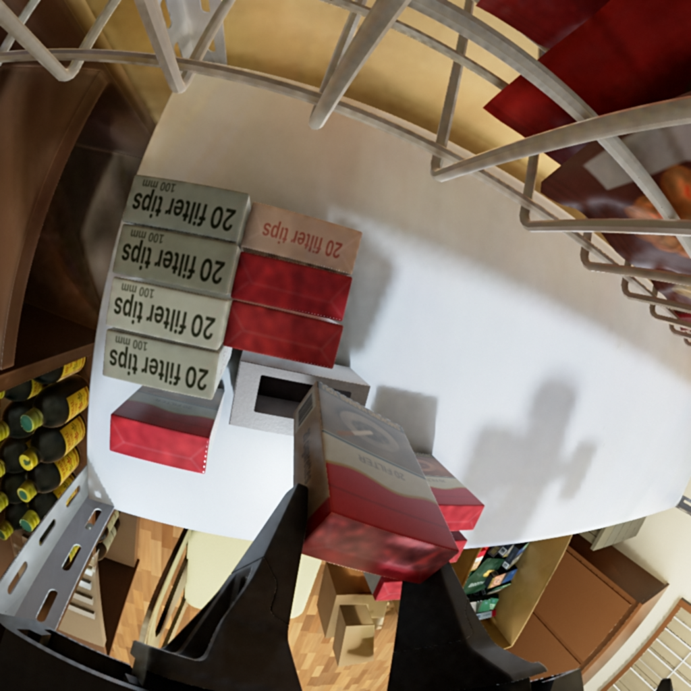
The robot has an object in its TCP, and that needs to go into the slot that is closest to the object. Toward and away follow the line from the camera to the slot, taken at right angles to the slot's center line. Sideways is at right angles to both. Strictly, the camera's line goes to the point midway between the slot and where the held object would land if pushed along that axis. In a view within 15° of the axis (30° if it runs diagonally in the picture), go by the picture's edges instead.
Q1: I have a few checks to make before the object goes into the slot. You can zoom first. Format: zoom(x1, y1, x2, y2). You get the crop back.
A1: zoom(200, 300, 520, 620)
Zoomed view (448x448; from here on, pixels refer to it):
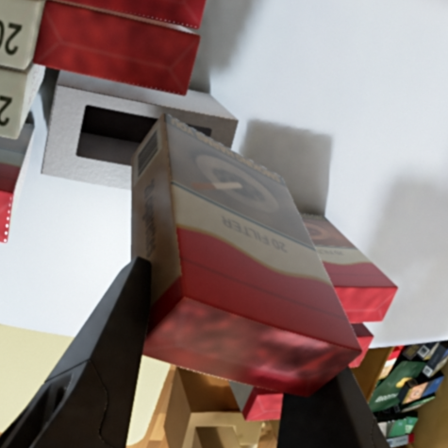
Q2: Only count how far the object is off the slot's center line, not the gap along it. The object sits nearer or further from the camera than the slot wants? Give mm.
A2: Further, 9.2 mm.
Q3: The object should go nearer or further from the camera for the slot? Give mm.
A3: Nearer, 9.2 mm.
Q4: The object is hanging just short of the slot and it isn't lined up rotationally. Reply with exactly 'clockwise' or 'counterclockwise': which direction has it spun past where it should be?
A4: clockwise
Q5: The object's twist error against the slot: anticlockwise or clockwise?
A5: The twist error is clockwise.
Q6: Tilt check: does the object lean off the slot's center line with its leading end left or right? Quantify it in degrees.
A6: 10° right
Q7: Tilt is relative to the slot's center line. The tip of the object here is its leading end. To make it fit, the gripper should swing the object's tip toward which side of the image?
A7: Left
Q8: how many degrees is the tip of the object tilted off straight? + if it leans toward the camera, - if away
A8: +7°
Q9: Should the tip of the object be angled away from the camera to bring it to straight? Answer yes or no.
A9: yes
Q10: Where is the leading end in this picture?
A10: (209, 168)
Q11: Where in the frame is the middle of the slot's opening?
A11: (144, 142)
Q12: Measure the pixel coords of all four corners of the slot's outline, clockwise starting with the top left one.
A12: (85, 104), (212, 128), (199, 177), (75, 156)
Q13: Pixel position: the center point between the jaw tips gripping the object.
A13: (227, 299)
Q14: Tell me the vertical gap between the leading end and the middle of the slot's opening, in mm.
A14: 33.1
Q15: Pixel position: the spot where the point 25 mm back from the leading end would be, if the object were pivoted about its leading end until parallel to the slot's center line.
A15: (227, 195)
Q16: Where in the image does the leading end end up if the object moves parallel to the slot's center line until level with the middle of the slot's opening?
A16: (190, 140)
